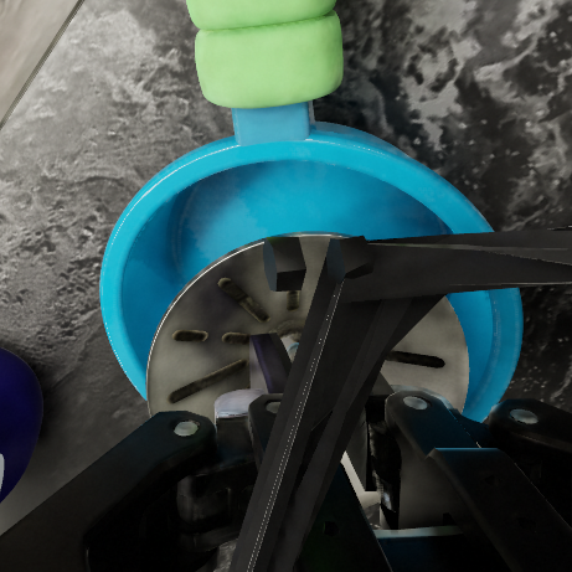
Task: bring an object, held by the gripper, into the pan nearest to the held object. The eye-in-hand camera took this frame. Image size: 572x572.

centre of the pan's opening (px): [294, 331]
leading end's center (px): [295, 349]
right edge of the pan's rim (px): [491, 365]
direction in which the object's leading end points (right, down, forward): [-0.01, -0.25, 0.97]
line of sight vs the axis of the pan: 38°
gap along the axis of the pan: 2.8 mm
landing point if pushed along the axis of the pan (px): [296, 343]
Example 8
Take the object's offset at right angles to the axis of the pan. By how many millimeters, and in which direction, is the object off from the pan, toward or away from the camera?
4.2 mm away from the camera
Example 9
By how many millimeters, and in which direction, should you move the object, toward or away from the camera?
4.2 mm toward the camera
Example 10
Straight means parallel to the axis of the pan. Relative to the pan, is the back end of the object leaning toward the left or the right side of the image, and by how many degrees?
Toward the right side, 13 degrees
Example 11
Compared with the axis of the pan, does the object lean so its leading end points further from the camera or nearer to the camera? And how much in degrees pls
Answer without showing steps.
11° further
